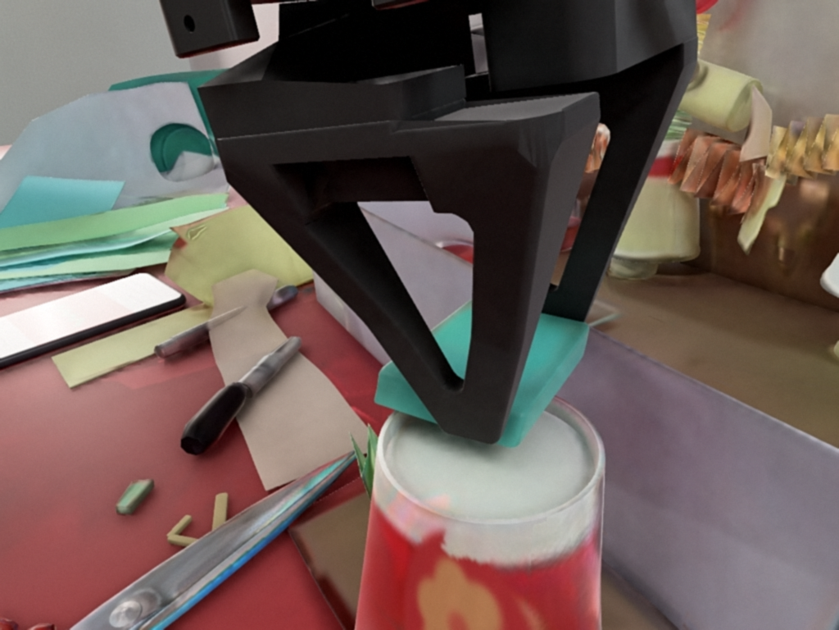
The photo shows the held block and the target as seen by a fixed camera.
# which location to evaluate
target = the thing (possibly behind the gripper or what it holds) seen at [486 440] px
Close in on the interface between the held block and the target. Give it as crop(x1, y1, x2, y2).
crop(340, 270, 700, 630)
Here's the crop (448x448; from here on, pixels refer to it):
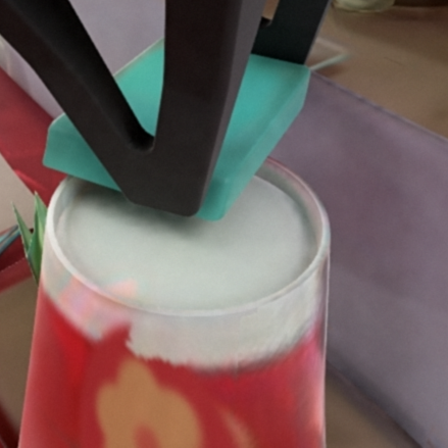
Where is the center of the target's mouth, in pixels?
(182, 212)
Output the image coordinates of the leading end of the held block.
(178, 134)
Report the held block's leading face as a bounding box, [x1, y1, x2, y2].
[39, 68, 307, 227]
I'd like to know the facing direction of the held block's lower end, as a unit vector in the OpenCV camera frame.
[0.09, 0.89, 0.46]
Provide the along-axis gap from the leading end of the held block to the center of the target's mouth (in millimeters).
4 mm
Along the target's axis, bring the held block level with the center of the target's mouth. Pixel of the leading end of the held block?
(178, 148)
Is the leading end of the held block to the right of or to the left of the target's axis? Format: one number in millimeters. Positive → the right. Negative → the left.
-1
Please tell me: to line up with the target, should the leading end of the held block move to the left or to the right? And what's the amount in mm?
right, 1 mm
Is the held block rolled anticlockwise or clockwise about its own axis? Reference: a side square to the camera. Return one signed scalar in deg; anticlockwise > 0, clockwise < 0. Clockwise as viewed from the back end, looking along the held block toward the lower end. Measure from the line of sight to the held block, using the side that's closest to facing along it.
-29
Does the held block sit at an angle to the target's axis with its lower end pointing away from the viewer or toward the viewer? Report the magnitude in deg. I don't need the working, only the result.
away, 2°
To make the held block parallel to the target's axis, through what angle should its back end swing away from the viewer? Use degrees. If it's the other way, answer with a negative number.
2
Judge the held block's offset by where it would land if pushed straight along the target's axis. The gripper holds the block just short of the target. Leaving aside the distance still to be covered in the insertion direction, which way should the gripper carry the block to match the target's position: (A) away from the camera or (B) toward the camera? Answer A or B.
B
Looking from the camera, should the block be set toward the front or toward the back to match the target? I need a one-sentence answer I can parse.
It should be set toward the front.
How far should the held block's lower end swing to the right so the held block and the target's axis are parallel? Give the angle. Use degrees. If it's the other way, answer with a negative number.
-1
